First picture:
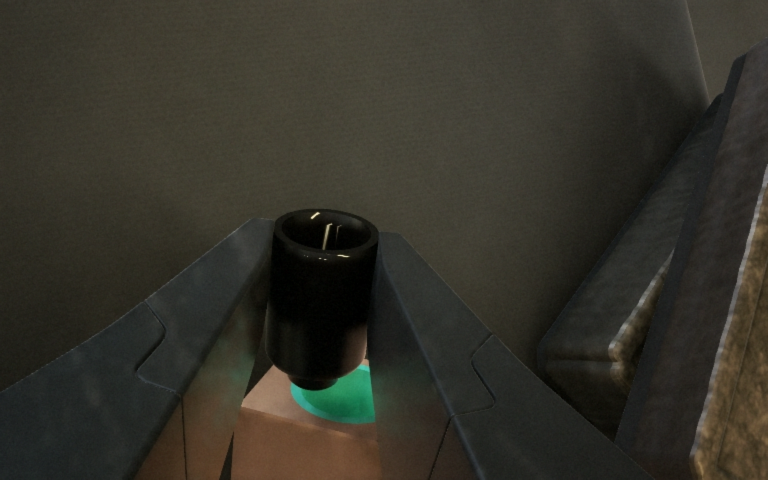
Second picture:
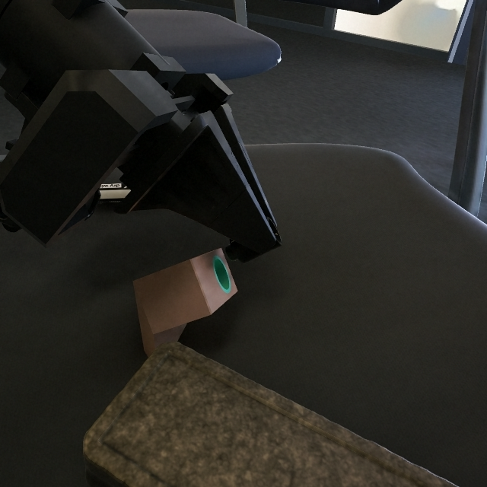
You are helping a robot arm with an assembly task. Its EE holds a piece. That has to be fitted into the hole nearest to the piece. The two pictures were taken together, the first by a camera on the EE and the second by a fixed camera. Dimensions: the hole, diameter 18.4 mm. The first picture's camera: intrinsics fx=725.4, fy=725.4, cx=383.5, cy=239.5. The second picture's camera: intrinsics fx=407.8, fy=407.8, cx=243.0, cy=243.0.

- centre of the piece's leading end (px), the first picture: (313, 376)
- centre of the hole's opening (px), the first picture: (348, 390)
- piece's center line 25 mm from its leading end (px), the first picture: (324, 253)
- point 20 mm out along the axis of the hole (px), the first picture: (359, 297)
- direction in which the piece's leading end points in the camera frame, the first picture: [-0.12, 0.90, 0.42]
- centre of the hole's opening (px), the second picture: (222, 274)
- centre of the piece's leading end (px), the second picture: (229, 254)
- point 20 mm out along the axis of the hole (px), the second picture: (254, 262)
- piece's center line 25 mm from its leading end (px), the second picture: (267, 234)
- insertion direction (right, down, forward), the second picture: [-0.91, 0.34, 0.24]
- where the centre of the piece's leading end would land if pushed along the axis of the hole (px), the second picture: (218, 258)
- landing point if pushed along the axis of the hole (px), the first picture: (309, 408)

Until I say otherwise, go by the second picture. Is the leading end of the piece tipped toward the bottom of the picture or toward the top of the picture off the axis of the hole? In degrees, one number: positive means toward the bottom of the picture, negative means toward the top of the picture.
6

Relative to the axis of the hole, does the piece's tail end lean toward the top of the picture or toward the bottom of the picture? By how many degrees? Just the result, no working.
up, 6 degrees

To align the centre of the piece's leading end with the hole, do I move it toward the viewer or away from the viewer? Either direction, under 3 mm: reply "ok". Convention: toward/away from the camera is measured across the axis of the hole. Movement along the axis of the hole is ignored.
toward

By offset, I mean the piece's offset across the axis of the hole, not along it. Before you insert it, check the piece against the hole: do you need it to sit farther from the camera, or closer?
Closer

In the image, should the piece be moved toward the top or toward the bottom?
Bottom

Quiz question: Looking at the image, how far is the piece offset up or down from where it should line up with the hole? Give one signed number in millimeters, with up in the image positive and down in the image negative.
+9.2 mm

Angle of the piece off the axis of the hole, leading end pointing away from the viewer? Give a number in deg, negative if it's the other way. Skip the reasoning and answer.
1
